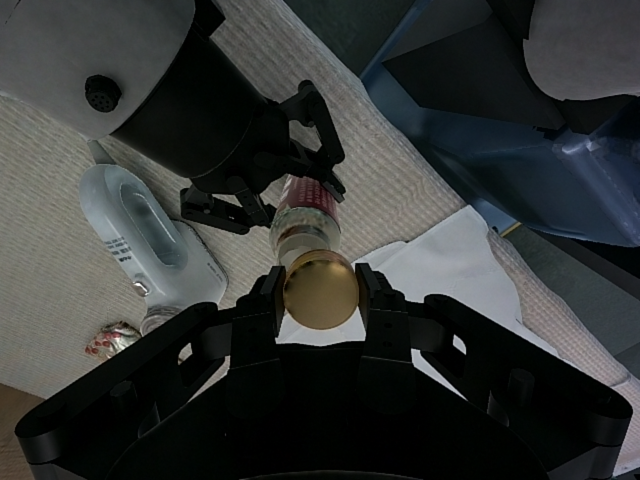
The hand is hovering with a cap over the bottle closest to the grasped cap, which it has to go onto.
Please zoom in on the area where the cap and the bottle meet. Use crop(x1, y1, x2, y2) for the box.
crop(230, 190, 410, 370)
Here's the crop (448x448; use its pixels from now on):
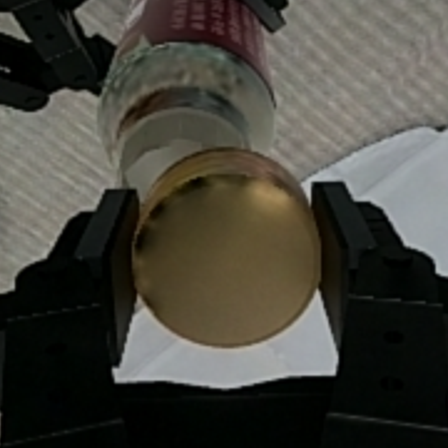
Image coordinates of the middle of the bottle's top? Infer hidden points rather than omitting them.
(181, 199)
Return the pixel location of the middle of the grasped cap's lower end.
(226, 230)
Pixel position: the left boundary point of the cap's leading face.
(139, 229)
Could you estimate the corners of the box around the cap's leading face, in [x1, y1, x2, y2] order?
[139, 146, 313, 308]
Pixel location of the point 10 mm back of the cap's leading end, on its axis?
(226, 248)
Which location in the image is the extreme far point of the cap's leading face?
(224, 308)
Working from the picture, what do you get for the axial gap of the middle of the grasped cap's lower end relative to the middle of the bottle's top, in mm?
12.4
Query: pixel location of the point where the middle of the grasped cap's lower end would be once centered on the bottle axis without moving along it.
(180, 230)
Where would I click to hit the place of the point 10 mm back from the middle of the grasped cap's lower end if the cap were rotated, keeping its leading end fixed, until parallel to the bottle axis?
(227, 258)
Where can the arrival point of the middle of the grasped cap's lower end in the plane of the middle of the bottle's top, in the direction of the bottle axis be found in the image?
(225, 199)
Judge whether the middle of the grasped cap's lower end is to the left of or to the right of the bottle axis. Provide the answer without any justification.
Right
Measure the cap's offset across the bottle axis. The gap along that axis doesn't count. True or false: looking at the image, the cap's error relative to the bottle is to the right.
True
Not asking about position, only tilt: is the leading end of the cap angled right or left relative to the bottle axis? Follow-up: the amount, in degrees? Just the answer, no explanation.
2° right
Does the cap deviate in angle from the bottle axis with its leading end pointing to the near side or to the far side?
Far side
